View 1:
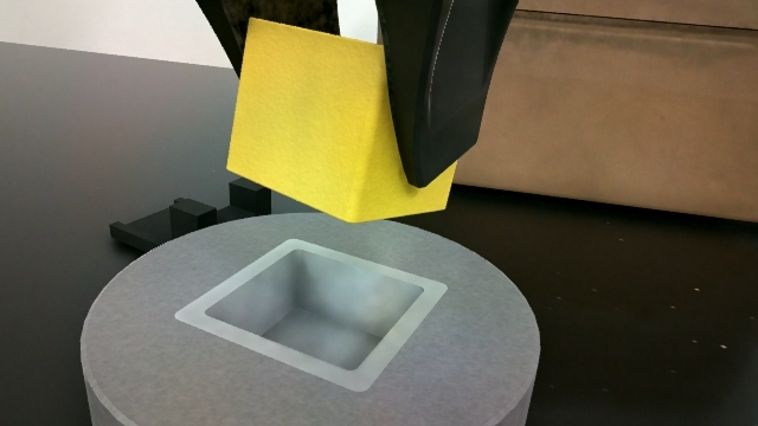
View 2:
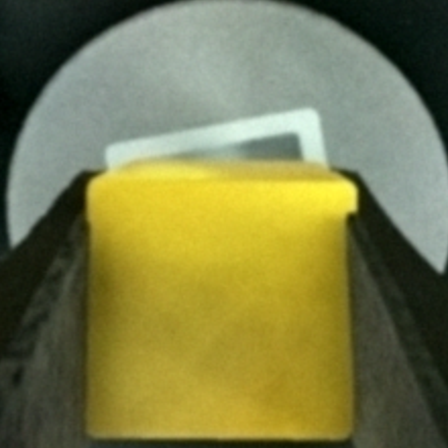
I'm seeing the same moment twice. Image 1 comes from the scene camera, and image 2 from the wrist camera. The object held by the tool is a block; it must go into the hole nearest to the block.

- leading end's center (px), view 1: [338, 190]
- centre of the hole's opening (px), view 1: [320, 299]
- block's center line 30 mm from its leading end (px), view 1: [367, 48]
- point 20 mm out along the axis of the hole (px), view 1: [322, 220]
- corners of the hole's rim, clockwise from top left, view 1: [200, 313], [296, 247], [426, 288], [353, 372]
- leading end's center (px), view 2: [225, 255]
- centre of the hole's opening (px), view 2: [229, 223]
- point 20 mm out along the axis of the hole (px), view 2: [225, 264]
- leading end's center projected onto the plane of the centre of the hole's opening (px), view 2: [231, 204]
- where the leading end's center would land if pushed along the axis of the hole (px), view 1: [334, 292]

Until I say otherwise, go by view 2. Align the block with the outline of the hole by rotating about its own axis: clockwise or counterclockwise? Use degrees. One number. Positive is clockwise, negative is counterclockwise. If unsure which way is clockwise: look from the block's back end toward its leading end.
-12

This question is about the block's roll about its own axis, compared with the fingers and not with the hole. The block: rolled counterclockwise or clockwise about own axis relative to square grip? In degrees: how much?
clockwise, 1°

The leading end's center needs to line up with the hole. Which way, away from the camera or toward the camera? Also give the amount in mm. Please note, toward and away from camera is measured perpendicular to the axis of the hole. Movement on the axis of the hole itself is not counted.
away, 4.6 mm

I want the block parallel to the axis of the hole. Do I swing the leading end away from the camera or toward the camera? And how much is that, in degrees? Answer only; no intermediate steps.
toward, 12°

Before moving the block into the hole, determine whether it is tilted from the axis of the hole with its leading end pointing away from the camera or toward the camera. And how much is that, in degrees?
away, 12°

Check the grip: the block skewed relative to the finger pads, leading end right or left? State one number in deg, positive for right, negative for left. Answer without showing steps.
0
